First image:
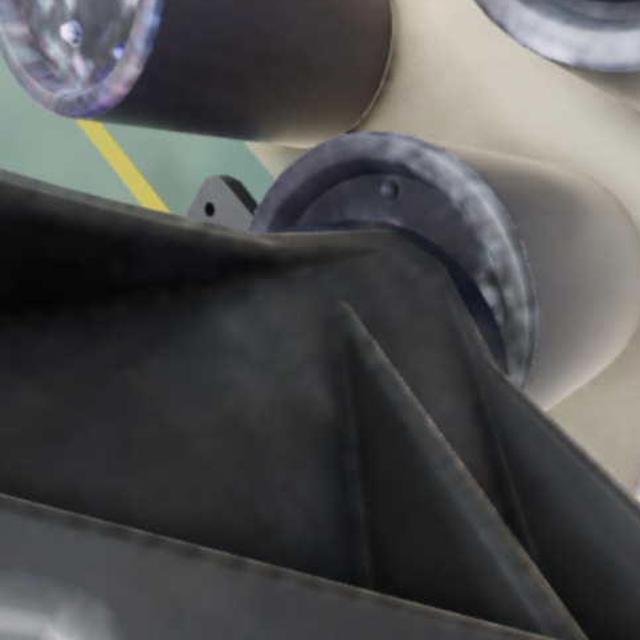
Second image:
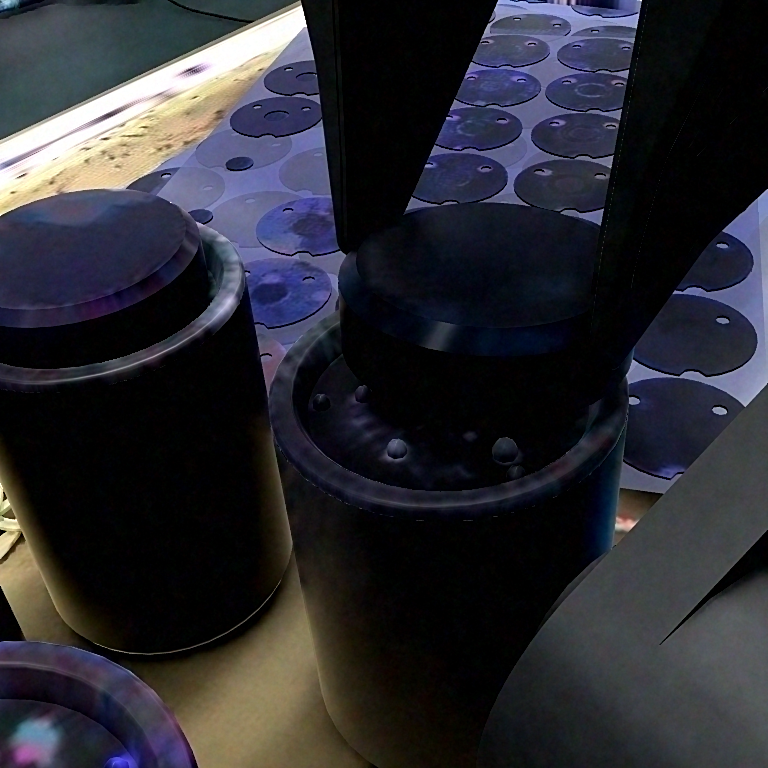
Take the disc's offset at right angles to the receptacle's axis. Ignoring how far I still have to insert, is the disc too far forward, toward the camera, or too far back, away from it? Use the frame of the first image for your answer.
It's too far forward.

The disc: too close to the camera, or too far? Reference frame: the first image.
Too close

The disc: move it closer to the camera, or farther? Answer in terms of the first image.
Farther

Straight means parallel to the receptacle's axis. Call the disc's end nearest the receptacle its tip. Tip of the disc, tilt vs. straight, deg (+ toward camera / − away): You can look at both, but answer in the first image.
-3°

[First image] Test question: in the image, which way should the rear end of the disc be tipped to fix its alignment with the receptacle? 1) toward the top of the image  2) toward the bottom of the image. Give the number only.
1

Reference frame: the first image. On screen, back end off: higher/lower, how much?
Lower, 5°

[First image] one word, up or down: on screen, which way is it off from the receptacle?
down
